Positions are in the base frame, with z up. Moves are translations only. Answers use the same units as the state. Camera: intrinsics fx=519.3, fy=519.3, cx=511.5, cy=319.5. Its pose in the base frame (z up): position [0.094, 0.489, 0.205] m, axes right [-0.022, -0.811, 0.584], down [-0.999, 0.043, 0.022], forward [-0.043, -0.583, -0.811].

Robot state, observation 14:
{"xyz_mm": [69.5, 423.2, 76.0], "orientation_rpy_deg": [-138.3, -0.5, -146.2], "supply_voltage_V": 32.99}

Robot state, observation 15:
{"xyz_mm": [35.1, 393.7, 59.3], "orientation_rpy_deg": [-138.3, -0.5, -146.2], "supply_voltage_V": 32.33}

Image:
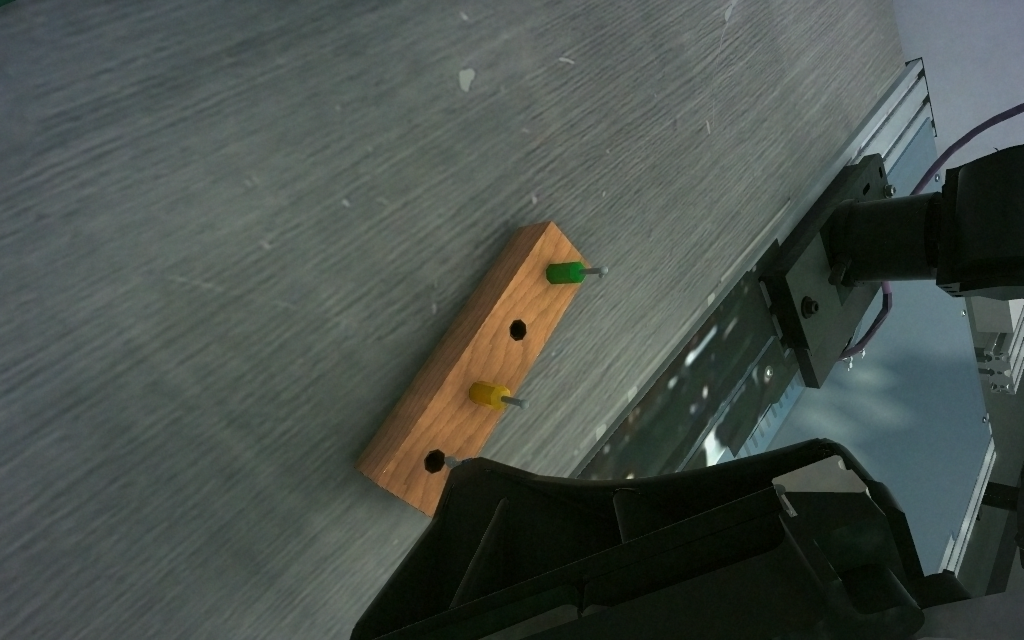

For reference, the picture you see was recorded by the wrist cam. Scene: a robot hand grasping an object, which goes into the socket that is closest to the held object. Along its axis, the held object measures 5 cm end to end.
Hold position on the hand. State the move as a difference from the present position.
[0.0, 0.0, 0.0]

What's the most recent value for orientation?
[-138.3, -0.5, -146.2]
